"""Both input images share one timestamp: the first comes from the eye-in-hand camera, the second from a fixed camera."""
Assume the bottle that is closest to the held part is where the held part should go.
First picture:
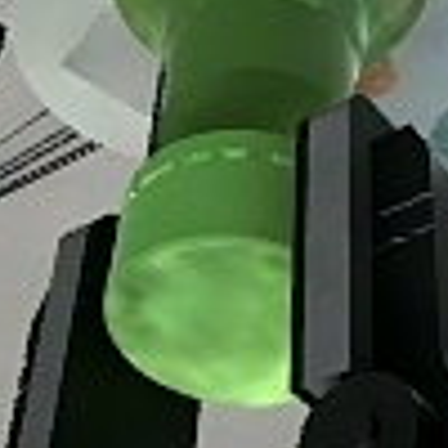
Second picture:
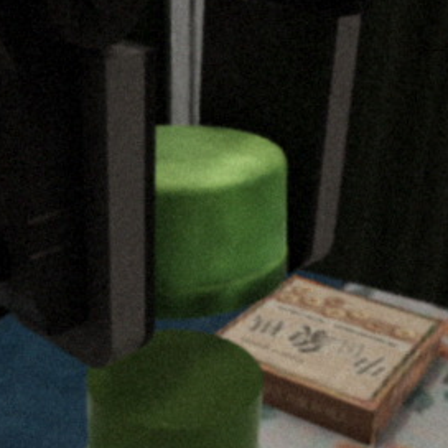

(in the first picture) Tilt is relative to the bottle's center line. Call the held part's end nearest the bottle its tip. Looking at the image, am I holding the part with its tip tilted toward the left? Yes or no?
No
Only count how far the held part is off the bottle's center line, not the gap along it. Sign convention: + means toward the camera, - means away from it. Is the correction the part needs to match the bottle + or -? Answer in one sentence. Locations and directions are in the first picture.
The correction is -.
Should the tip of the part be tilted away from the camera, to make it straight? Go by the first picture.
No
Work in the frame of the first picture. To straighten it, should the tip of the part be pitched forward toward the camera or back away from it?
The tip should be pitched forward toward the camera.
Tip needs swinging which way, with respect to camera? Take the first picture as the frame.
Toward the camera.
